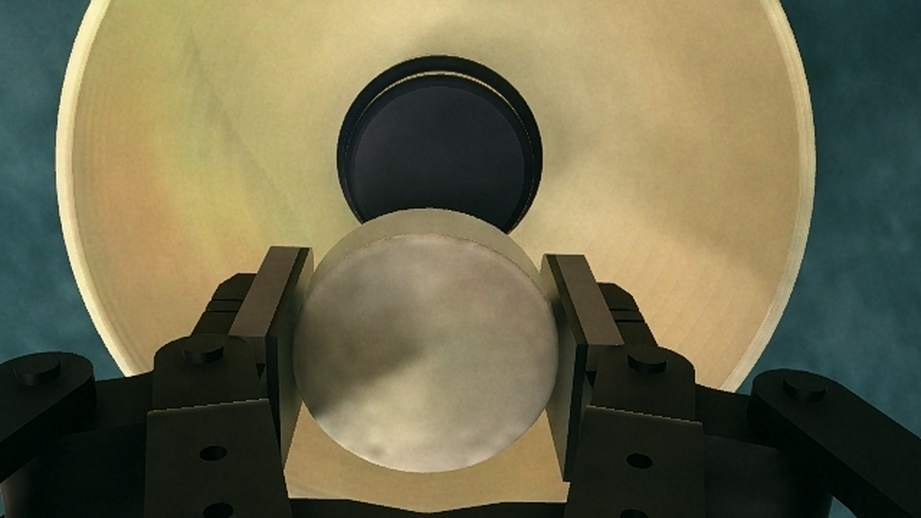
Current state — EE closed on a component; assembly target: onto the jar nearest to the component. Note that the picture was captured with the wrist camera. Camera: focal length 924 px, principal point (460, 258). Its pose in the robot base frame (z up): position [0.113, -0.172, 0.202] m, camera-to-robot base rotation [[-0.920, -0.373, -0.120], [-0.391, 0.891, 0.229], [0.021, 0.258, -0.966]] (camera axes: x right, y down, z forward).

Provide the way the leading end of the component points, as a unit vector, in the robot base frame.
[0.05, -0.10, -0.99]
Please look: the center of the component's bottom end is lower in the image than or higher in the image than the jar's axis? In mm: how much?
lower, 21 mm
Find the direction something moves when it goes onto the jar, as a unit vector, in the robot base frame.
[0.00, 0.00, -1.00]
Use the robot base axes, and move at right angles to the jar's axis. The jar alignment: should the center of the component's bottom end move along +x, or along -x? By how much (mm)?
+x, 6 mm
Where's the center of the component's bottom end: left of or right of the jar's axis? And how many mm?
left, 2 mm
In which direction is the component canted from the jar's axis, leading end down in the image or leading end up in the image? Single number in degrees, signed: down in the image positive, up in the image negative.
-7
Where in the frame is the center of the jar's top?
(439, 172)
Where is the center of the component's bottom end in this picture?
(426, 324)
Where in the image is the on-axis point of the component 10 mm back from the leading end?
(426, 353)
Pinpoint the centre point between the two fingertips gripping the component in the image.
(426, 315)
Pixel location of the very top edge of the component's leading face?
(425, 206)
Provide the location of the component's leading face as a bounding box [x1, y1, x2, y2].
[302, 207, 550, 431]
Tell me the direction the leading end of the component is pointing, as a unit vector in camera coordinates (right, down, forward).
[-0.03, -0.37, 0.93]
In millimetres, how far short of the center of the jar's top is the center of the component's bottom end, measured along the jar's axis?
Can't tell exactly from nearly end-on: probably 21 to 39 mm. A look from the side would settle it.
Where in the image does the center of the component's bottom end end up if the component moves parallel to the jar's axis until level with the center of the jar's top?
(428, 283)
